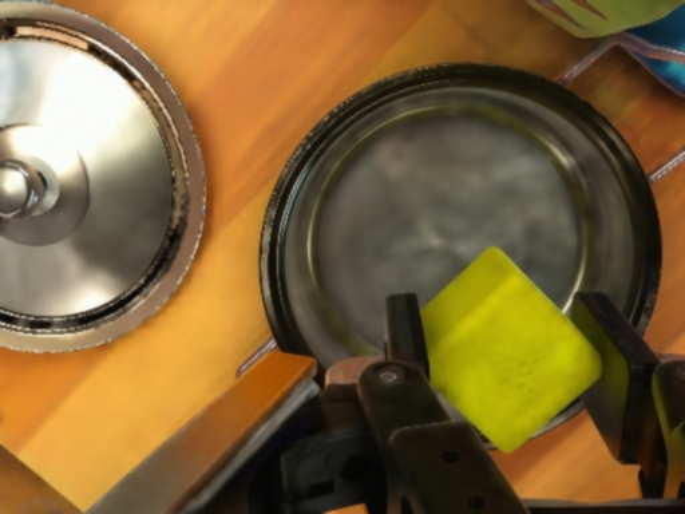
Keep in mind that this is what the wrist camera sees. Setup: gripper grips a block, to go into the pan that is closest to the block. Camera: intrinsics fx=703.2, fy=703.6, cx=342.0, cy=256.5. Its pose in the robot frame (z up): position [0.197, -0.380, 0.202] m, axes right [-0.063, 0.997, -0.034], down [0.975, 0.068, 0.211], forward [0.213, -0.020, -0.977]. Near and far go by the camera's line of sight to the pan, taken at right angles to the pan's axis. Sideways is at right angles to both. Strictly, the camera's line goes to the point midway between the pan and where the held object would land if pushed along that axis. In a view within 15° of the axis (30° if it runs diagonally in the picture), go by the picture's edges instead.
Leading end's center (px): [488, 323]
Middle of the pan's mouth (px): [458, 269]
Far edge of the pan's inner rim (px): [545, 426]
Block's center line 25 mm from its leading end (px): [509, 361]
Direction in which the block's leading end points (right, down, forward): [0.03, -0.23, 0.97]
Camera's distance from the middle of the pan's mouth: 17.8 cm
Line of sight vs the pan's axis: 15 degrees
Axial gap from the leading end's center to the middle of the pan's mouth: 6.4 mm
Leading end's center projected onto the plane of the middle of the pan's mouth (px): [484, 315]
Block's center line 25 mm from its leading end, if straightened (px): [508, 359]
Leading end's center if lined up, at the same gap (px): [461, 275]

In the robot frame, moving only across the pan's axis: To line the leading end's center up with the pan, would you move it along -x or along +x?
-x

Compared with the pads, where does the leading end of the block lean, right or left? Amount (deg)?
0 degrees

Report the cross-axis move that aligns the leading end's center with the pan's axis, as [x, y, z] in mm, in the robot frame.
[-11.5, -7.8, 0.0]

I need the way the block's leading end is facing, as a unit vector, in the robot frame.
[-0.02, 0.00, -1.00]

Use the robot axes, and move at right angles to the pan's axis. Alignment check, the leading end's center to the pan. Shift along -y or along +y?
-y

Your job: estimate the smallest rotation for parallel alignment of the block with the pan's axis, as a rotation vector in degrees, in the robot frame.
[0, -1, 0]

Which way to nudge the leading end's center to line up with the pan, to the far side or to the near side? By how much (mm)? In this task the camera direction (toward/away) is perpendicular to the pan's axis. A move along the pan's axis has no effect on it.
Near side, 13.8 mm

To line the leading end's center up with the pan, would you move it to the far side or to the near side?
Near side
